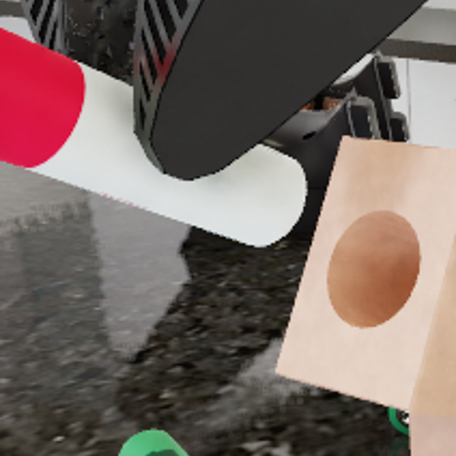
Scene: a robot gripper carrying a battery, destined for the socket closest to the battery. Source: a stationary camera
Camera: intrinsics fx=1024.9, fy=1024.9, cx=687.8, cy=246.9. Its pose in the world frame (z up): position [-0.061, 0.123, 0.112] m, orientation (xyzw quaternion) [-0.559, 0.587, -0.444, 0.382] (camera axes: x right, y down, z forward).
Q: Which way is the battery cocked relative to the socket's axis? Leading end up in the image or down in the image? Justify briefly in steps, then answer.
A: Leading end at (272, 201)
30 mm back along its center line: (81, 126)
If it were straight, that would be at (79, 136)
The difference has a component of 10.1 px up in the image
At about 8.19 px/mm, that's 10.1 / 8.19 = 1.2 mm
Its back end leans asin(1.2 / 30) = 2° that way, so its leading end points down in the image
Answer: down
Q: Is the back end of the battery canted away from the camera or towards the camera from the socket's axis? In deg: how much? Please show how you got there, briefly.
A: If it were straight, the battery would be seen about 51° from end-on
It's seen about 51° from end-on
Its back end leans 51 - 51 = 0°
Answer: 0°
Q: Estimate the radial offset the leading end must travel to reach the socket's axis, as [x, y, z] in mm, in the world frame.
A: [-4.3, -1.8, -4.6]
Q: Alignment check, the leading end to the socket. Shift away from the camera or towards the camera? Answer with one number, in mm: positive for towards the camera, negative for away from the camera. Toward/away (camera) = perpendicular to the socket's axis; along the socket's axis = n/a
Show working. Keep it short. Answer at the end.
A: Leading end at (272, 201), socket at (372, 268)
Gap along the axis ≈ 19.4 mm
Pushed straight in, it lands at (365, 232)
Its miss has a component of 18.6 px away from the camera
Scale that way ≈ 4.5 px/mm
Offset = 18.6 / 4.5 = 4.1 mm
Answer: +4.1
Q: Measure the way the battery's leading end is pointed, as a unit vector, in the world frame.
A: [0.69, -0.52, -0.50]
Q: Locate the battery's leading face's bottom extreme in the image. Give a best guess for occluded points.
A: (254, 246)
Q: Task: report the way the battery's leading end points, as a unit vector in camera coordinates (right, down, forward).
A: [0.43, 0.27, 0.86]
